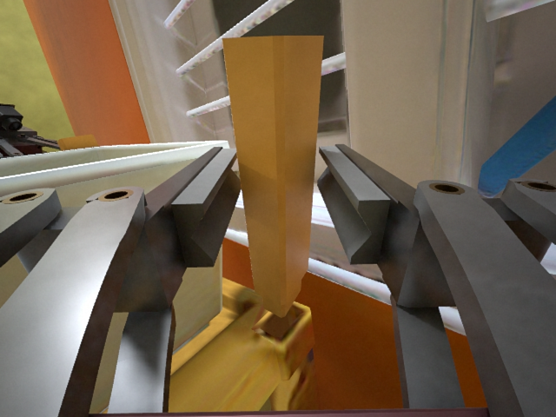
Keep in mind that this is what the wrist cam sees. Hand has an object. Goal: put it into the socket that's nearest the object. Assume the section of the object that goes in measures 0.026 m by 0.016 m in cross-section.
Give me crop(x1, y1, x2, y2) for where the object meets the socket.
crop(110, 90, 370, 350)
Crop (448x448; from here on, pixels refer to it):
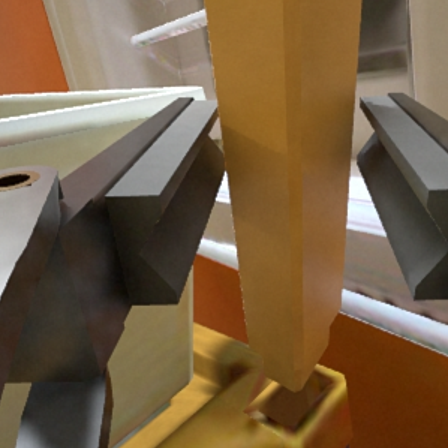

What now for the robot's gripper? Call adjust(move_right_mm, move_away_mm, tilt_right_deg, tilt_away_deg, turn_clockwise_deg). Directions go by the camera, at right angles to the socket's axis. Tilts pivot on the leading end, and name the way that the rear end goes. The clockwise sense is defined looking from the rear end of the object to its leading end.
adjust(-3.3, -5.4, -5, 18, 7)

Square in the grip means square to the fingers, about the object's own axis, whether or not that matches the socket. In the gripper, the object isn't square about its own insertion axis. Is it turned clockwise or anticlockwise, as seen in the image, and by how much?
clockwise, 31°

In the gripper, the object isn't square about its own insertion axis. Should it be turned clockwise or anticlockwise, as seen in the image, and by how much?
anticlockwise, 31°

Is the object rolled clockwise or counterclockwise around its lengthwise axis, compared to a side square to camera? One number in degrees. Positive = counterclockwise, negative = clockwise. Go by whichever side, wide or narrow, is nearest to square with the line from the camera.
-31
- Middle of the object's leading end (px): [297, 356]
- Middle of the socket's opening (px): [294, 394]
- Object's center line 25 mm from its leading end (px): [296, 313]
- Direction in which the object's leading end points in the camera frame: [0.03, 0.82, 0.57]
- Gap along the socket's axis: 12.2 mm
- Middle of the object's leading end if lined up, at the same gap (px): [290, 367]
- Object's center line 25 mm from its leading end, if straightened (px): [287, 299]
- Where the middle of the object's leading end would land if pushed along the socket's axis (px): [301, 382]
